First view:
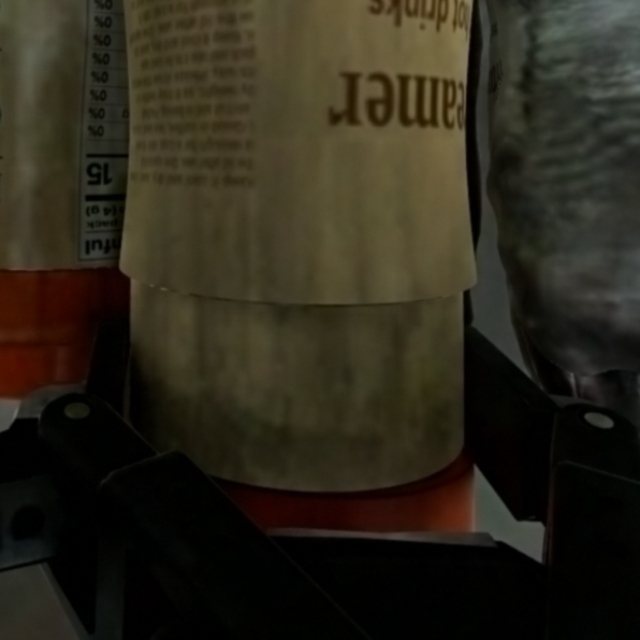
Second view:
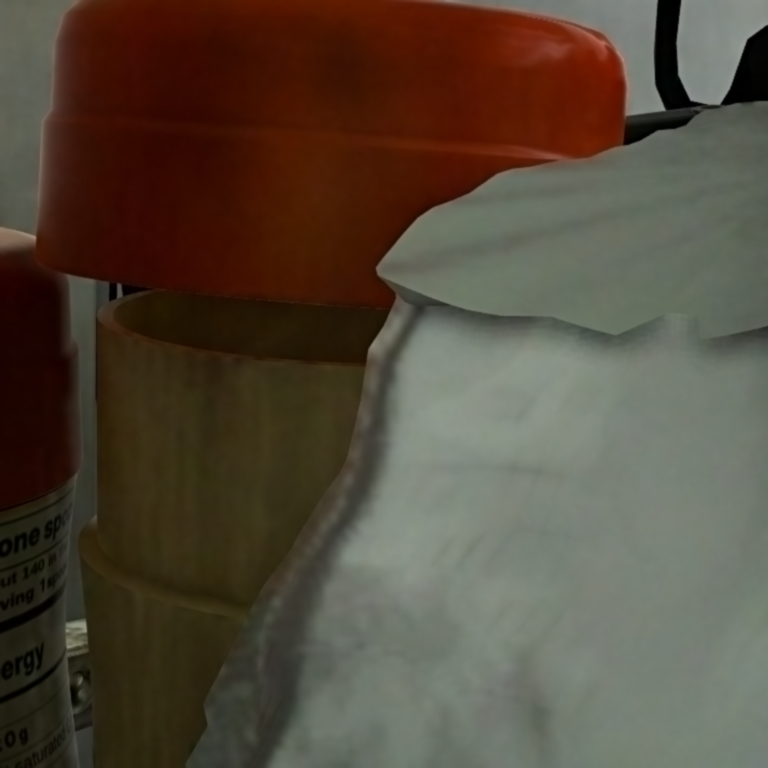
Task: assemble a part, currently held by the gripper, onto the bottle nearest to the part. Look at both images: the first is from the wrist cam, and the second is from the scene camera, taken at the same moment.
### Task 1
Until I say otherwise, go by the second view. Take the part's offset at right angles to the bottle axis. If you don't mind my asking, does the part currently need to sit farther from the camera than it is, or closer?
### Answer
farther
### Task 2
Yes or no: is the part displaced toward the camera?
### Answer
Yes
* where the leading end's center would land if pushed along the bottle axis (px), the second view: (327, 321)
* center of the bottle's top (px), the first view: (291, 410)
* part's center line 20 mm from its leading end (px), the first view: (289, 519)
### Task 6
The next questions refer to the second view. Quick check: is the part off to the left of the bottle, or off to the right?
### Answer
It's off to the left.
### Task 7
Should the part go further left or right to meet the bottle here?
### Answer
right
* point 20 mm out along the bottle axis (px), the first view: (291, 507)
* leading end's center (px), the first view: (291, 423)
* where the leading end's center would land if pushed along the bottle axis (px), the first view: (291, 399)
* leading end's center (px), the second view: (328, 281)
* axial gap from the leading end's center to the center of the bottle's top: 5.2 mm
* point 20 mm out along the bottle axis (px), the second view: (366, 164)
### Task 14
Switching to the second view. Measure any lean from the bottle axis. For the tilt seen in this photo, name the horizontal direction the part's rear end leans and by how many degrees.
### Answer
Right, 2°
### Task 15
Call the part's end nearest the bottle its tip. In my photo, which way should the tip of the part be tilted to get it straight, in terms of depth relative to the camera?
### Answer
Away from the camera
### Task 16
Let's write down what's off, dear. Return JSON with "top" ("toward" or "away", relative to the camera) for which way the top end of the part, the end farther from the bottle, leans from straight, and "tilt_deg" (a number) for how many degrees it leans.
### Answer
{"top": "away", "tilt_deg": 4}
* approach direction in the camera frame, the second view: [-0.04, 0.98, 0.20]
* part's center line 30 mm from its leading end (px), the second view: (344, 46)
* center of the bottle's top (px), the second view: (360, 316)
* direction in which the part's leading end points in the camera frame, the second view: [-0.07, 0.99, 0.13]
